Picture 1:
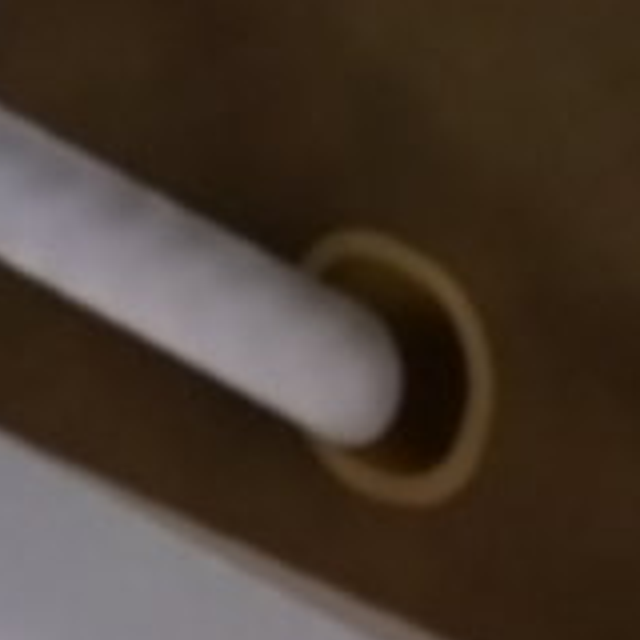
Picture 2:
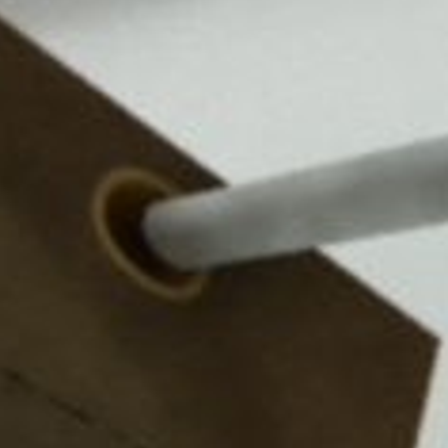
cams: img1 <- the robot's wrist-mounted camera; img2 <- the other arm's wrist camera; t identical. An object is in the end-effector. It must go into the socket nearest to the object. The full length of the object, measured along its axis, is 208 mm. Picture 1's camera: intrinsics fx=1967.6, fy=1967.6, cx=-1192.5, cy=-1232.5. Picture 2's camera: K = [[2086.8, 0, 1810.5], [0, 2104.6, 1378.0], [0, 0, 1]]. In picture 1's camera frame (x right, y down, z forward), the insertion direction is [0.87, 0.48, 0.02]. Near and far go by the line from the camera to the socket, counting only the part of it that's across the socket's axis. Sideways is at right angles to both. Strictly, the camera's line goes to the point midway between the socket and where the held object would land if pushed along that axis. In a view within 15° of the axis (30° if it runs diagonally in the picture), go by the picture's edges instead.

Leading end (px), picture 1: (344, 370)
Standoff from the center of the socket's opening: 0.5 mm
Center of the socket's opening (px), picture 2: (154, 234)
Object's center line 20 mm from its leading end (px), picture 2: (293, 210)
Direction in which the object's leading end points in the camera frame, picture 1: [0.88, 0.48, 0.01]
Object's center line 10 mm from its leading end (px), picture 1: (205, 295)

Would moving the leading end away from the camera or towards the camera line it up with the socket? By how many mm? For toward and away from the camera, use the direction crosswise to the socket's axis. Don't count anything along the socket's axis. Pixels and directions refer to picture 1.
1.7 mm towards
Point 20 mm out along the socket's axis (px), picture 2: (270, 208)
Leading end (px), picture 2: (175, 236)
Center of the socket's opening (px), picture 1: (381, 361)

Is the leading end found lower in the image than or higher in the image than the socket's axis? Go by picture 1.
Lower
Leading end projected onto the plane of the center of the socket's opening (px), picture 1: (350, 374)
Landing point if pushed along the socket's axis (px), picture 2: (173, 236)
